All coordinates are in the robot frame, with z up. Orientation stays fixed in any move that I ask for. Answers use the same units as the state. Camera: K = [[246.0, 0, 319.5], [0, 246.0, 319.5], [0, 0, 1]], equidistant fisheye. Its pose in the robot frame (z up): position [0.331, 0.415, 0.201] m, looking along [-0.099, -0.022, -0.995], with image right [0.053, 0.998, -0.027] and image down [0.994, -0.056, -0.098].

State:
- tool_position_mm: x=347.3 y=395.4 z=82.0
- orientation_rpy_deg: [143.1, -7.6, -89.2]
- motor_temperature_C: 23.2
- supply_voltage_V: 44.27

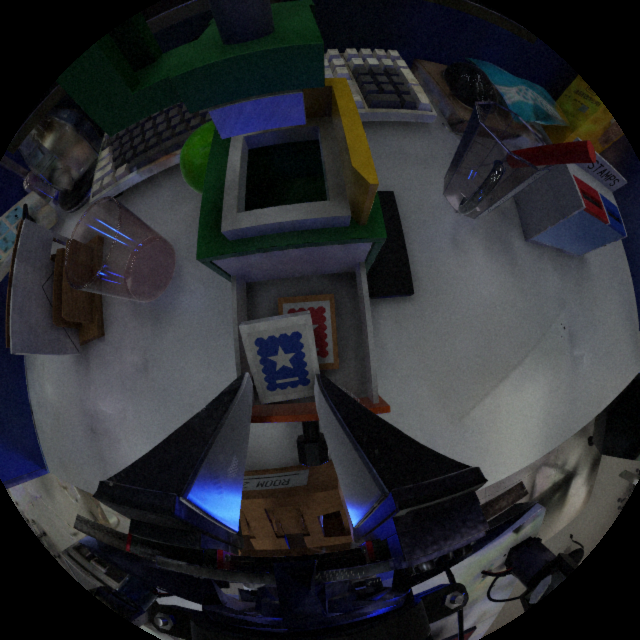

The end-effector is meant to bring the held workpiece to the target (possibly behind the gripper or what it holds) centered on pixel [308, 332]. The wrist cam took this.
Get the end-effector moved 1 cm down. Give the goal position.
x=347.3 y=395.4 z=72.0
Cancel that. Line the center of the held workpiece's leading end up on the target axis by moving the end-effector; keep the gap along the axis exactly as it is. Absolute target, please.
x=335.4 y=406.5 z=82.0
